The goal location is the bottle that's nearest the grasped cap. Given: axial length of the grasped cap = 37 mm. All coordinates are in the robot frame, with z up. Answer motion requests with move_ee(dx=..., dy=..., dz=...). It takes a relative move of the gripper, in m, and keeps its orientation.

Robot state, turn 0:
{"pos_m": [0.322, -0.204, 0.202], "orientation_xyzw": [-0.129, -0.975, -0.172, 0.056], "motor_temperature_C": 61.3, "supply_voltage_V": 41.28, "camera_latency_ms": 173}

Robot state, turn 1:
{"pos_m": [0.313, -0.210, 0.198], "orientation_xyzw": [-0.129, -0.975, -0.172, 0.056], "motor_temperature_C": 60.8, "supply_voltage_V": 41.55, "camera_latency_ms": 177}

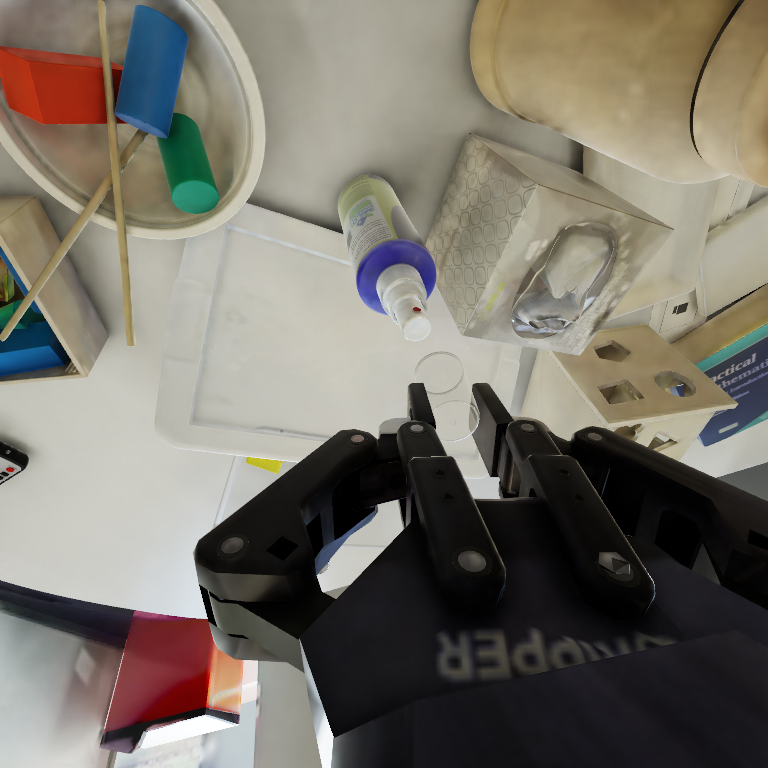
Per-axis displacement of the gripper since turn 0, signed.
[-0.009, -0.006, -0.004]

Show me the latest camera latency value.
177 ms

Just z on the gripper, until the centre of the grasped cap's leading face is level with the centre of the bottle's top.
move_ee(dx=0.000, dy=0.000, dz=-0.037)

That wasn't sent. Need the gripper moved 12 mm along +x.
move_ee(dx=0.012, dy=0.000, dz=0.000)
